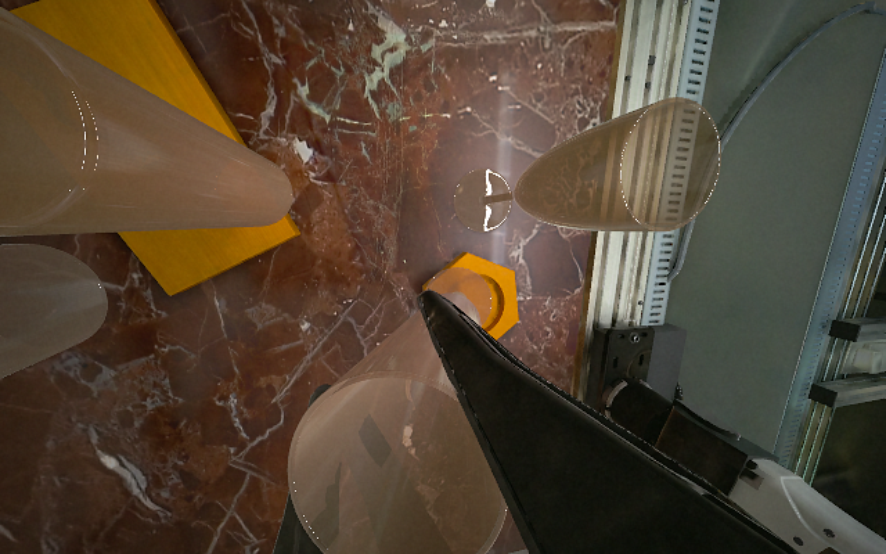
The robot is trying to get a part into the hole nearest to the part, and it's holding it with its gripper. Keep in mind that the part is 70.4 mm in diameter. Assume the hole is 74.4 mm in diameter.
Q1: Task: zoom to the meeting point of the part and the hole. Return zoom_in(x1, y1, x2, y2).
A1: zoom_in(350, 100, 790, 540)
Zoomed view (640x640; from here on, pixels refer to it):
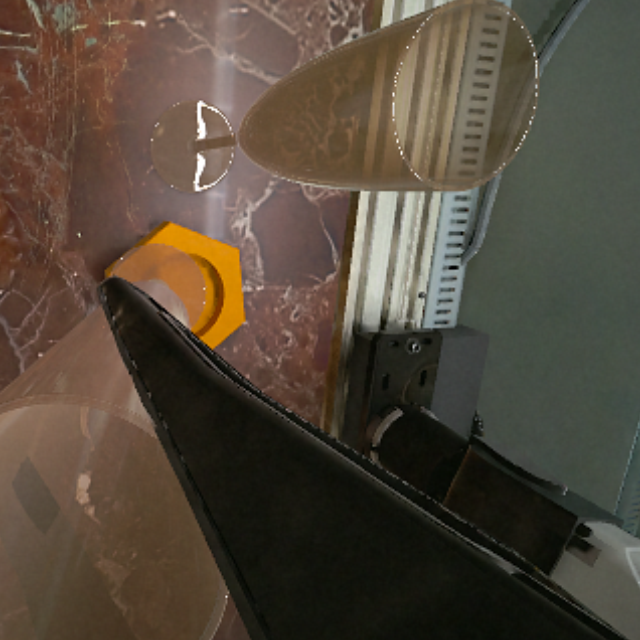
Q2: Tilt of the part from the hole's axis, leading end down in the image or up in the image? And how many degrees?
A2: 7.7° down
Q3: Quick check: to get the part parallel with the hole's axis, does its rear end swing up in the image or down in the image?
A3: Down
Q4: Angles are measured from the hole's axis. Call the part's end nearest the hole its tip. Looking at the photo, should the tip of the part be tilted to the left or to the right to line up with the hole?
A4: To the left.
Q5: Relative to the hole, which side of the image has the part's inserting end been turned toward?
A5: Right
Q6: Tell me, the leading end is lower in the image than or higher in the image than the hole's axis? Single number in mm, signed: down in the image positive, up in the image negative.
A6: -12.5
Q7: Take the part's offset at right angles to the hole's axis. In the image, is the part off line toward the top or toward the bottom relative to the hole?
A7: Toward the top
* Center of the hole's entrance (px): (180, 299)
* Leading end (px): (155, 293)
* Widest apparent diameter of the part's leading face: 99 px
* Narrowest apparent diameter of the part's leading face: 97 px
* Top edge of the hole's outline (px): (181, 252)
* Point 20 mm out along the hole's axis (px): (189, 307)
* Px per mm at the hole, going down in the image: 1.2
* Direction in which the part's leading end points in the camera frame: [0.10, -0.06, 0.99]
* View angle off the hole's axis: 25.8°
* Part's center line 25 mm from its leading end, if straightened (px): (166, 303)
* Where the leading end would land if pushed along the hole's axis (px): (148, 286)
